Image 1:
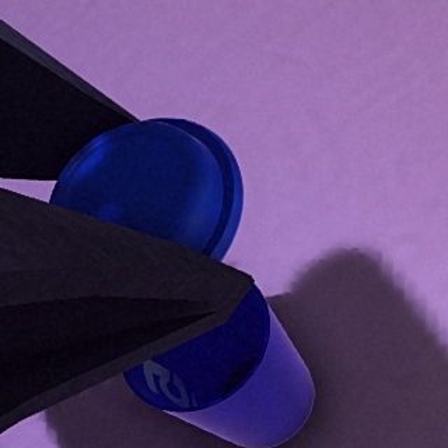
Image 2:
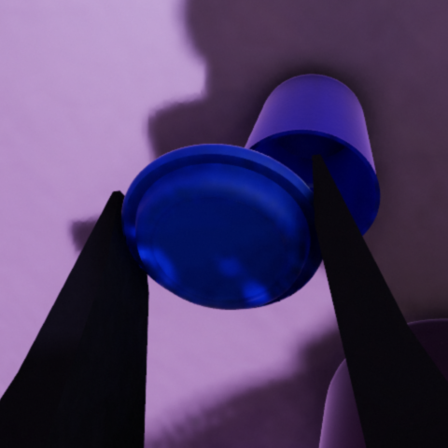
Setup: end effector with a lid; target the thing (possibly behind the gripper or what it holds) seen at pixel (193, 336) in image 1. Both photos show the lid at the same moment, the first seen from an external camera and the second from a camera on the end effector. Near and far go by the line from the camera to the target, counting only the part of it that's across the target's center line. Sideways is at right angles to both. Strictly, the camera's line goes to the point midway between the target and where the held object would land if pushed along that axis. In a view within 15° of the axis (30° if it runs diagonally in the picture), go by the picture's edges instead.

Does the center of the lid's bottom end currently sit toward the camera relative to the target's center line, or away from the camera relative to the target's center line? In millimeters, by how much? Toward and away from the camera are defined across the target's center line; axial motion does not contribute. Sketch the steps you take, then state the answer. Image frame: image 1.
Image 1: leading end at [147, 219], target at [193, 336]
Image 2: leading end at [223, 226], target at [303, 195]
Let g be the gap along the axis, d the offset away from image 1's camera, and s the offset downward in image 1
s ≈ -9.2 mm
In image 1 it looks 18.9 mm out along the axis: 0.6 g + 0.8 d + 0.04 s = 18.9
In image 2 it looks -14.0 mm across the axis (right is positive): -0.86 d + 0.51 s = -14.0
Solving: g = 17.7 mm, d = 10.8 mm
=> Away, 10.8 mm
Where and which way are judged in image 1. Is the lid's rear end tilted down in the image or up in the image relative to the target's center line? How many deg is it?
Down, 4°
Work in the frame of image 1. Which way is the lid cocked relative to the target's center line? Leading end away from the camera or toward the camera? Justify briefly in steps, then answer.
If it were straight, the lid would be seen about 45° from end-on
It's seen about 47° from end-on
Its rear end leans 47 - 45 = 2° away from the camera, so its leading end points toward the camera
=> Toward
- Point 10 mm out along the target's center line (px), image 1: [166, 312]
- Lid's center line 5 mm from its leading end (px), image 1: [129, 203]
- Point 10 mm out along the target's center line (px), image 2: [300, 223]
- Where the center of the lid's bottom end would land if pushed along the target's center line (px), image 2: [236, 177]
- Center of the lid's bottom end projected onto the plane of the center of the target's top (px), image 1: [195, 270]
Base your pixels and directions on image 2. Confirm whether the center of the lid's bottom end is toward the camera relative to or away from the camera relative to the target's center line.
Toward
